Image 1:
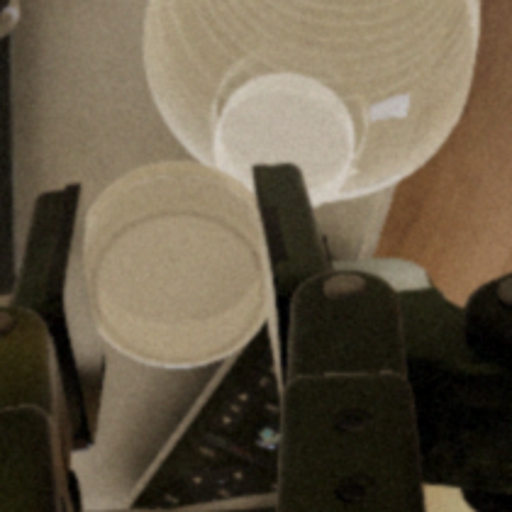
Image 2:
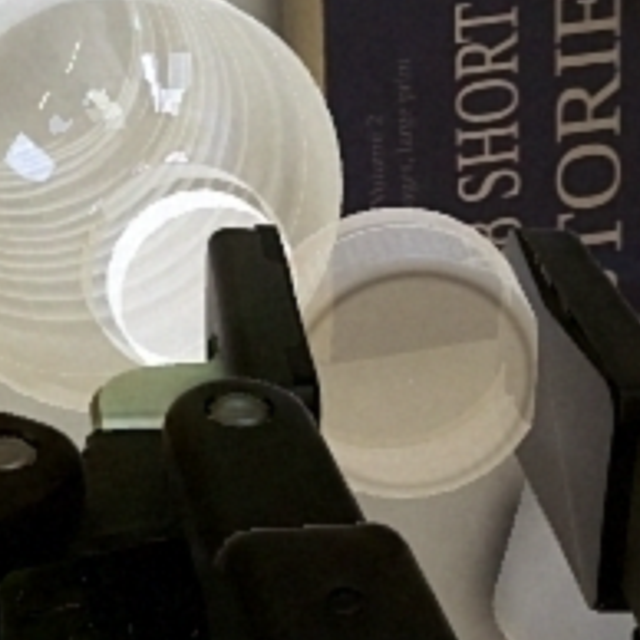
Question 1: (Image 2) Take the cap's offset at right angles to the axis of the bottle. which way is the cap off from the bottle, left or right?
right

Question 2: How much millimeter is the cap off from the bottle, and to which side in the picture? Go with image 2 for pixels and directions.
12.6 mm to the right

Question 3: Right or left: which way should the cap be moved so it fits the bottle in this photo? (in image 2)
left

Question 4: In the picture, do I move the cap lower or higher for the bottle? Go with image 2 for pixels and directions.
Move it lower in the picture.

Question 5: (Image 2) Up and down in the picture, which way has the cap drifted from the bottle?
Up

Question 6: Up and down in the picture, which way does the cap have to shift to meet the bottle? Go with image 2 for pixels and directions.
Down

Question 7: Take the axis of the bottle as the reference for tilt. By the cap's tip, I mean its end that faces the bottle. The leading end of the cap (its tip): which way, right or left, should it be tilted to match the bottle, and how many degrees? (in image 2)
Left, 12°

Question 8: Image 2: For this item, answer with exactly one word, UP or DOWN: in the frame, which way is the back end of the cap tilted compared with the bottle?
DOWN
